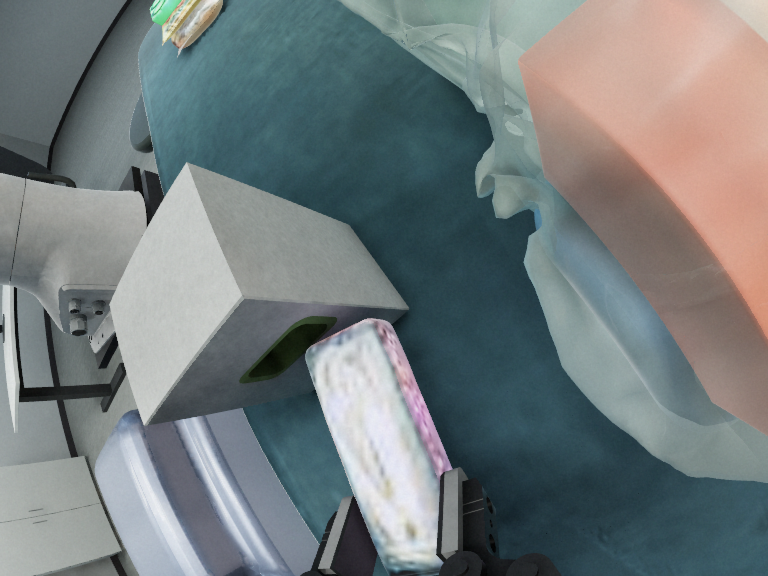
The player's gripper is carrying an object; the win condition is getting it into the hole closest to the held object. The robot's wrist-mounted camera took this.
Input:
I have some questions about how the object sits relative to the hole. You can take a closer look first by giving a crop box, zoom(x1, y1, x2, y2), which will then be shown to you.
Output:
zoom(200, 136, 640, 576)
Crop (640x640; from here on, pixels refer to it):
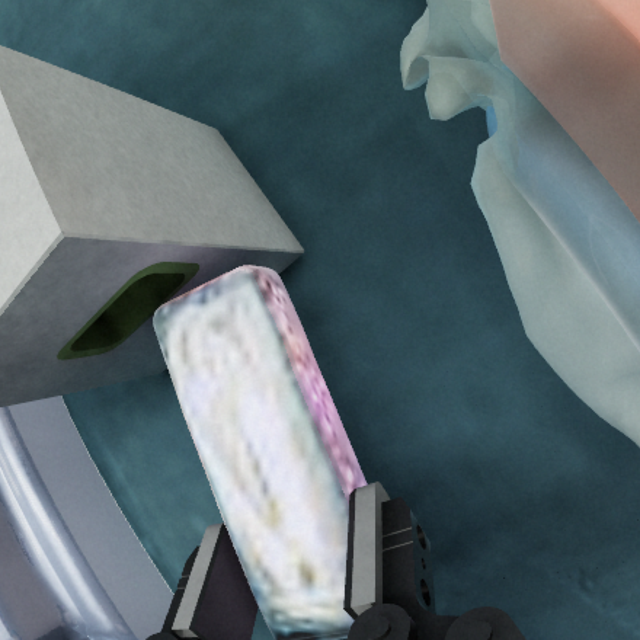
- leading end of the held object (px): (211, 285)
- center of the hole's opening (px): (126, 314)
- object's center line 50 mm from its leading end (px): (277, 458)
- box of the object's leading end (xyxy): [154, 261, 267, 307]
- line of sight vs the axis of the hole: 70°
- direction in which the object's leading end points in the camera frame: [-0.36, -0.89, 0.28]
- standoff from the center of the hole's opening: 5 mm
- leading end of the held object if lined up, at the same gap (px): (135, 330)
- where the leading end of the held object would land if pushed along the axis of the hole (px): (201, 270)
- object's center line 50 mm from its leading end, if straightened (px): (313, 441)

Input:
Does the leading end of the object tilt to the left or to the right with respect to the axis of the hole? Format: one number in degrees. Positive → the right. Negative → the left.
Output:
11

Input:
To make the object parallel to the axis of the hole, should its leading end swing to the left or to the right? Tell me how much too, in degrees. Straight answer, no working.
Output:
left, 11°

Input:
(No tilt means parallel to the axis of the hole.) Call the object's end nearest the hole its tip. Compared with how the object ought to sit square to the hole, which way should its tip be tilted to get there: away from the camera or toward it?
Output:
Away from the camera

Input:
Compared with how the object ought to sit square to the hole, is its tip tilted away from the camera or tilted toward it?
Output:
Toward it

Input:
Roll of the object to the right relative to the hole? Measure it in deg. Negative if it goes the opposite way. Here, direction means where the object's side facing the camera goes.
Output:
7

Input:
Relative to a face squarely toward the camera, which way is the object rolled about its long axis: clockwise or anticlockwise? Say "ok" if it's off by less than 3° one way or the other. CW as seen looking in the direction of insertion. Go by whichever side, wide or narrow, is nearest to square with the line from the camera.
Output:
anticlockwise
